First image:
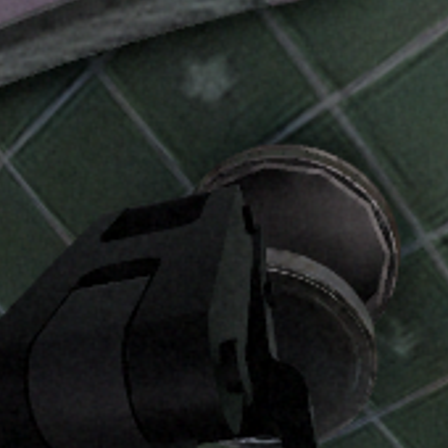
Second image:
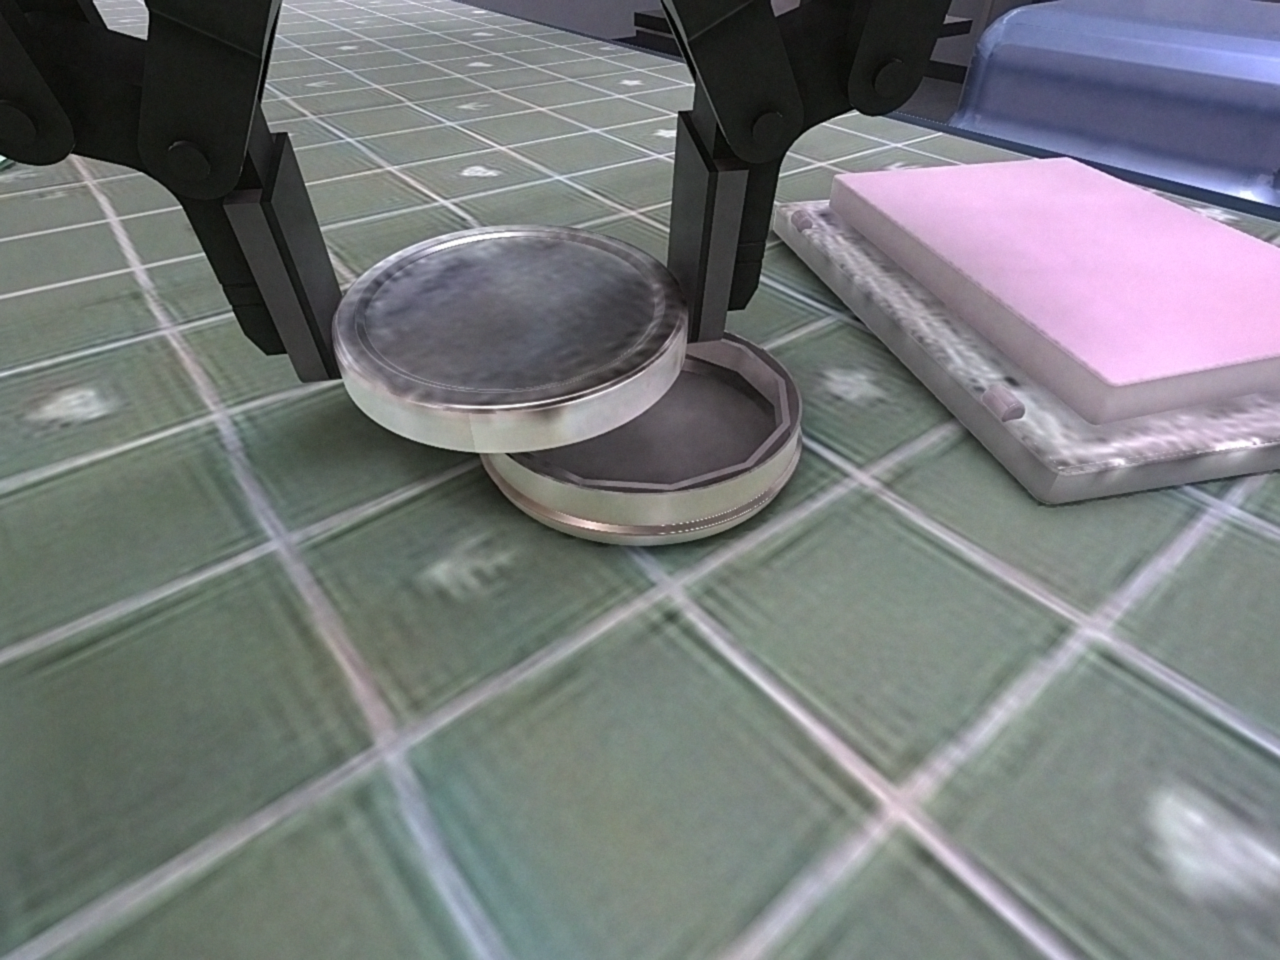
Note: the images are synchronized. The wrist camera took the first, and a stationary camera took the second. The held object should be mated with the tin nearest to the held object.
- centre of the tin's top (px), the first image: (283, 265)
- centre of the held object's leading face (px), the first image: (260, 351)
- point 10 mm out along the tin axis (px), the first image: (278, 281)
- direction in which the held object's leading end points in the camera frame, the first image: [0.07, -0.40, 0.91]
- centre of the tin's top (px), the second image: (640, 390)
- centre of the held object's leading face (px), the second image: (517, 340)
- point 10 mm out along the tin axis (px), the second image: (641, 346)
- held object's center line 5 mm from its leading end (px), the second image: (515, 318)
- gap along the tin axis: 7.9 mm
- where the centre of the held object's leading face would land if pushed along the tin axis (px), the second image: (521, 375)
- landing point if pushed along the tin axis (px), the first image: (265, 336)
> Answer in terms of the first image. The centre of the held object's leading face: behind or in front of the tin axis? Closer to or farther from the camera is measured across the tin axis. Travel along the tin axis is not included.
behind
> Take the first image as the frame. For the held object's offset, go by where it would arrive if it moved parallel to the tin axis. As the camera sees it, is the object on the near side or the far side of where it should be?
the far side
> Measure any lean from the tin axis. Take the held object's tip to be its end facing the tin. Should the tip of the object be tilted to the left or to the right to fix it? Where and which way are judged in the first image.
The tip should be tilted to the right.
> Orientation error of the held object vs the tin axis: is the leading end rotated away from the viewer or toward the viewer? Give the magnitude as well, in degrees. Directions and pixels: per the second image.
away, 4.5°
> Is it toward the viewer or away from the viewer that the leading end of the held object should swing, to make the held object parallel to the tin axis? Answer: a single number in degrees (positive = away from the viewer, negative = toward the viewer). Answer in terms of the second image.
-4.5
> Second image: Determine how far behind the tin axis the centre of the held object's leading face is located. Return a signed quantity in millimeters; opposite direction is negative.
+7.5
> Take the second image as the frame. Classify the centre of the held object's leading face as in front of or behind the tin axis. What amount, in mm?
behind, 7.5 mm
